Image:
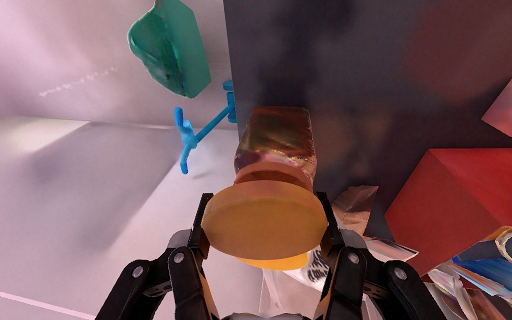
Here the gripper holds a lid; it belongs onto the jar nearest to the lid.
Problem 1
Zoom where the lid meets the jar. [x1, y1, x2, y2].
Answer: [160, 40, 370, 250]
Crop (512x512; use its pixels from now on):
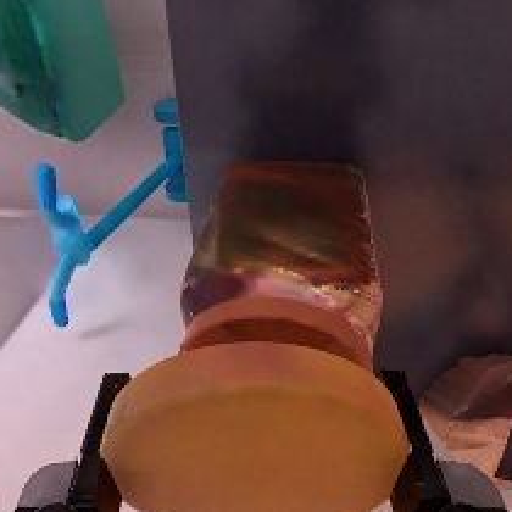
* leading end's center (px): (252, 439)
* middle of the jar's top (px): (271, 385)
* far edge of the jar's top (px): (264, 435)
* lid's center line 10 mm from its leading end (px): (253, 474)
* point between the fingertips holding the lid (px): (251, 368)
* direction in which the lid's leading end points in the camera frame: [0.01, -0.64, 0.77]
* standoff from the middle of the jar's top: 35 mm
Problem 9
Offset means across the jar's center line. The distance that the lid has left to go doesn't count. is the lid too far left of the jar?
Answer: yes
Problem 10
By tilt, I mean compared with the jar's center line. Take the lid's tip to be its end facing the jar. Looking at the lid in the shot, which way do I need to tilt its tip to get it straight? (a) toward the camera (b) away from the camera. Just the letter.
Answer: a
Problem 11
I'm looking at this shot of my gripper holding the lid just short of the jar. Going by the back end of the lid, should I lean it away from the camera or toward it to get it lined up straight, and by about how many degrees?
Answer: Away from the camera, 2°
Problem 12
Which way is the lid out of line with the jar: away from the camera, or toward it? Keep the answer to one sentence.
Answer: It is out of line toward the camera.
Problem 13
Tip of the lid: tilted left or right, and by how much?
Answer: Left by 9°
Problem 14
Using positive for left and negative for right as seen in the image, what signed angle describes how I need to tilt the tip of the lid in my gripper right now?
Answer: -9°
